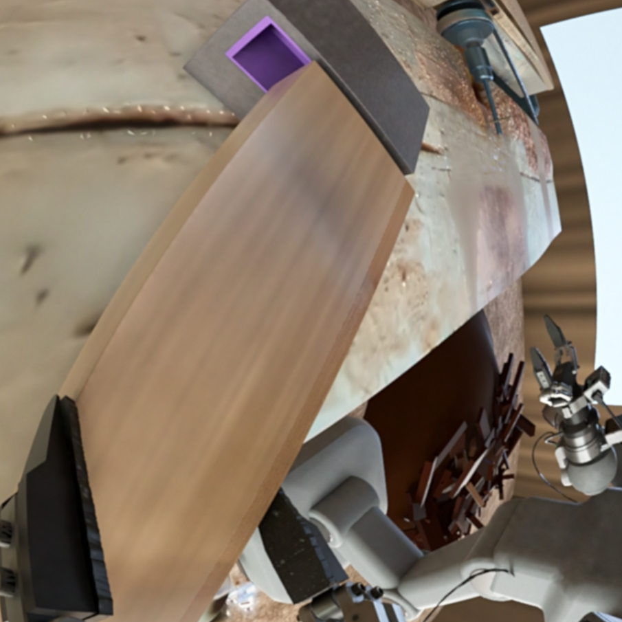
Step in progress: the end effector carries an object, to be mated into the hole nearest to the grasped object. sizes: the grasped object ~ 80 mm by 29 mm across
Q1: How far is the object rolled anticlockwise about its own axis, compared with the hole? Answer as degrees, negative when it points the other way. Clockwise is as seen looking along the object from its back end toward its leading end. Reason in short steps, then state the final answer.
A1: Across its leading end, its midline runs from (292, 73) to (392, 195)
Matched to the hole, that would run from (292, 73) to (392, 195)
So it's rolled about 0°
Answer: 0
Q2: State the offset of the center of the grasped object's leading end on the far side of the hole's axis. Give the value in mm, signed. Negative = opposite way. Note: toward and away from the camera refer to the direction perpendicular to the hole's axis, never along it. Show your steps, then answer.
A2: Leading end at (347, 138), hole at (311, 102)
Gap along the axis ≈ 5.0 mm
Pushed straight in, it lands at (350, 131)
Its miss has a component of 7.3 px further from the camera
Scale that way ≈ 1.54 px/mm
Offset = 7.3 / 1.54 = 4.7 mm
Answer: 4.7
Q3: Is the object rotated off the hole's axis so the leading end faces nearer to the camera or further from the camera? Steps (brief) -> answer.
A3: If it were straight, the object would be seen about 44° from end-on
It's seen about 46° from end-on
Its back end leans 46 - 44 = 2° further from the camera, so its leading end points nearer to the camera
Answer: nearer
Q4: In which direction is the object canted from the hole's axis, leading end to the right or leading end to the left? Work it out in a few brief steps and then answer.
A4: Leading end at (347, 138)
50 mm back along its center line: (301, 217)
If it were straight, that would be at (310, 219)
The difference has a component of 8.5 px to the left
At about 2.55 px/mm, that's 8.5 / 2.55 = 3.3 mm
Its back end leans asin(3.3 / 50) = 4° that way, so its leading end points to the right
Answer: right
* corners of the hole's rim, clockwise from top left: (231, 57), (271, 22), (385, 153), (340, 168)
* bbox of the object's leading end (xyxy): [272, 59, 415, 199]
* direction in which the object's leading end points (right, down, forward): [0.45, -0.83, 0.31]
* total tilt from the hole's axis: 5°
